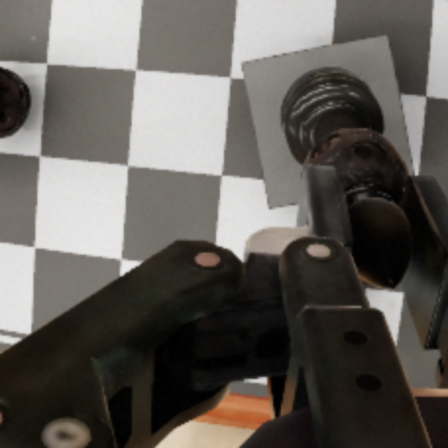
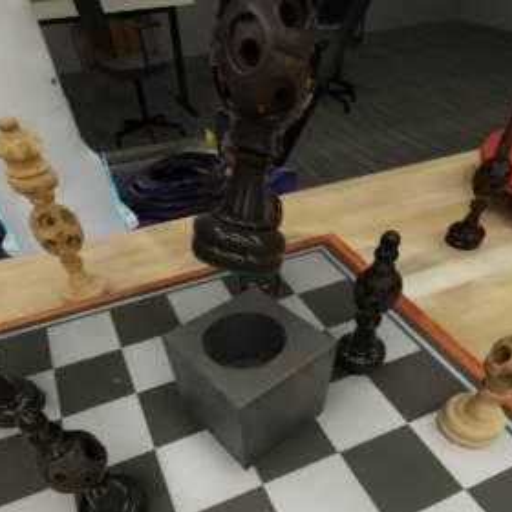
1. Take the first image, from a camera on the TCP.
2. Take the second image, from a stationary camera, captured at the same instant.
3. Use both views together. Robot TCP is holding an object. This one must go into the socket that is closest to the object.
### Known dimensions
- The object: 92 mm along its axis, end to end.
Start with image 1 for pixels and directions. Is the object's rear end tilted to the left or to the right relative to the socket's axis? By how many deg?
8° right

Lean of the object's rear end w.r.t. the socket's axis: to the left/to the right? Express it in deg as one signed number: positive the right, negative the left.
8

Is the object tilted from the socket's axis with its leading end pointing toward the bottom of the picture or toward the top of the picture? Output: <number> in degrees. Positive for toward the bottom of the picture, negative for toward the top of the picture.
-20

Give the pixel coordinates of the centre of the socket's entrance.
(330, 118)

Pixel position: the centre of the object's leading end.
(330, 117)

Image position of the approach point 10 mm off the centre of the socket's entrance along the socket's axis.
(330, 118)

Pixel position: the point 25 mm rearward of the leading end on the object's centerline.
(341, 151)

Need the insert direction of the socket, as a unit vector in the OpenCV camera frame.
[0.17, -0.09, 0.98]

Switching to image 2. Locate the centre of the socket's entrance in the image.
(244, 338)

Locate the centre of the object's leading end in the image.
(236, 262)

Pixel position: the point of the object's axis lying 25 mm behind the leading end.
(251, 166)

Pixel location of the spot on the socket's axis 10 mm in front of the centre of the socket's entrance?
(242, 317)

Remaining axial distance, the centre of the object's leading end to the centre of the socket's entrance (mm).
31.6 mm

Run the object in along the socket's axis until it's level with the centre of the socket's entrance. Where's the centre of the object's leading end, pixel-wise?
(242, 338)

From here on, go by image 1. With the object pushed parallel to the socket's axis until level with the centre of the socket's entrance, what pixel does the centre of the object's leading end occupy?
(331, 116)

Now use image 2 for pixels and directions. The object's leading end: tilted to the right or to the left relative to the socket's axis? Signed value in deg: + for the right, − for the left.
-15

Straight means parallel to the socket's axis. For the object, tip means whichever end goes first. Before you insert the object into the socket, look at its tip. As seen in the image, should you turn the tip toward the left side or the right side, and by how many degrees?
The right side, 15 degrees
